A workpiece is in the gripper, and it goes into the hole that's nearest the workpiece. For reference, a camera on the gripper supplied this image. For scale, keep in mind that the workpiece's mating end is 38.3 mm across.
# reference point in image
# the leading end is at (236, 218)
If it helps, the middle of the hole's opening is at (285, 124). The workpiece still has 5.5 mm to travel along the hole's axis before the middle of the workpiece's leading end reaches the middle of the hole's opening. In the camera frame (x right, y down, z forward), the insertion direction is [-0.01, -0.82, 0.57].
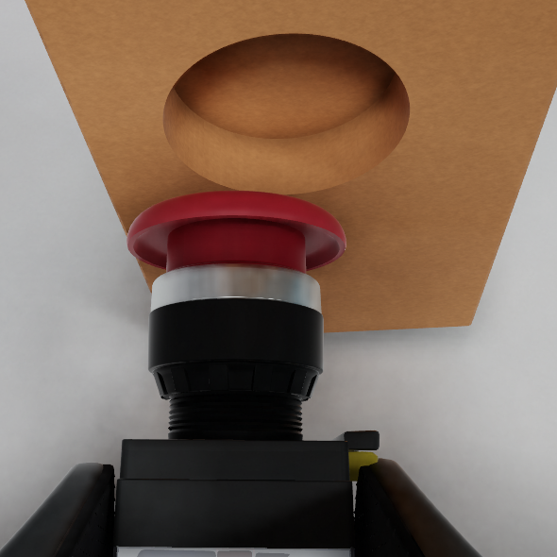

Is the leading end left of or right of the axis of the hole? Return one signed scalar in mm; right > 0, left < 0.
-8.7
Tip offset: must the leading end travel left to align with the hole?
No
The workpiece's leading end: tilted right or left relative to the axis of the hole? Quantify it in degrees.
1.3° right
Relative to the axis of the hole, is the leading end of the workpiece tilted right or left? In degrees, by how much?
1.3° right
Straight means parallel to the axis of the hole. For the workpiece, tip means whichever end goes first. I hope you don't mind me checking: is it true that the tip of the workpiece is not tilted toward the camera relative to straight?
No
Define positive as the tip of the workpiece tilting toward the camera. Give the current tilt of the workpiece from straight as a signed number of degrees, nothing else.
14.2
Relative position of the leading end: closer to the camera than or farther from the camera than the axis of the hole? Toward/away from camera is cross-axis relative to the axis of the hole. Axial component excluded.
Farther
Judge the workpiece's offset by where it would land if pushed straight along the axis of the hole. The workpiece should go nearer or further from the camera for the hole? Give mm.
Nearer, 18.9 mm.
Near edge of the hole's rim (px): (287, 33)
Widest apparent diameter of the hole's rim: 247 px
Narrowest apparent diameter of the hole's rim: 160 px
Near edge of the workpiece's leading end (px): (231, 182)
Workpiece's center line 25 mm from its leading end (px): (235, 361)
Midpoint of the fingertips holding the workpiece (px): (234, 512)
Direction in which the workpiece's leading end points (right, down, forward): [0.01, -0.94, 0.35]
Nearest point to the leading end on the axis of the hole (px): (287, 151)
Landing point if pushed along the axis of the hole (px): (236, 193)
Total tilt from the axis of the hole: 14.2°
